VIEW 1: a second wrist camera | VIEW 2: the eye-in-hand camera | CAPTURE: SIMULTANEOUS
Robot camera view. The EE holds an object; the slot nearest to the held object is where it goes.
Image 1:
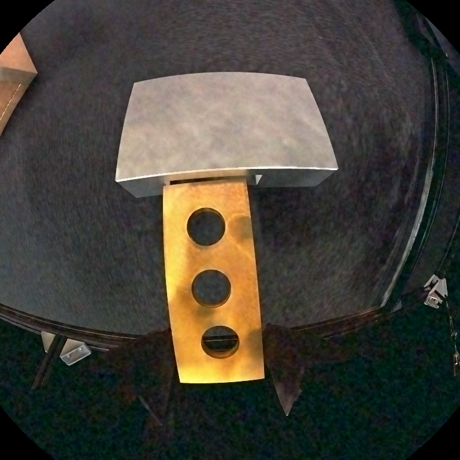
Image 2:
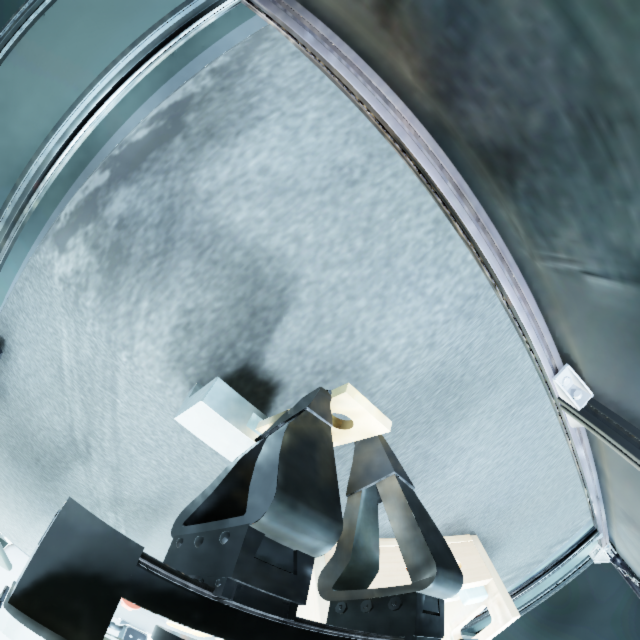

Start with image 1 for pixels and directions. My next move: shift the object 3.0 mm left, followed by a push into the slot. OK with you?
No. That move goes the wrong way. Move the object 3.0 mm right. Then slide it straight in.
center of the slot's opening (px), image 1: (213, 182)
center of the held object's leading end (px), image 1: (204, 183)
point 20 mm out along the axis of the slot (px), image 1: (217, 239)
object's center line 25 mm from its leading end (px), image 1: (209, 256)
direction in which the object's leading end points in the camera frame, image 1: [-0.08, -0.99, 0.14]
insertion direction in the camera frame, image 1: [-0.09, -0.99, 0.14]
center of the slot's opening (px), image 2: (272, 435)
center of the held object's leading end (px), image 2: (276, 439)
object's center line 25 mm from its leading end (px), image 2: (303, 431)
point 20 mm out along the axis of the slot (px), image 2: (292, 429)
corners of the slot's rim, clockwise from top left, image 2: (253, 412), (296, 444), (290, 458), (246, 425)
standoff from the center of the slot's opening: 0.3 mm
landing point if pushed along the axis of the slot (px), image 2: (275, 439)
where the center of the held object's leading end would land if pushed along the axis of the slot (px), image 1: (204, 182)
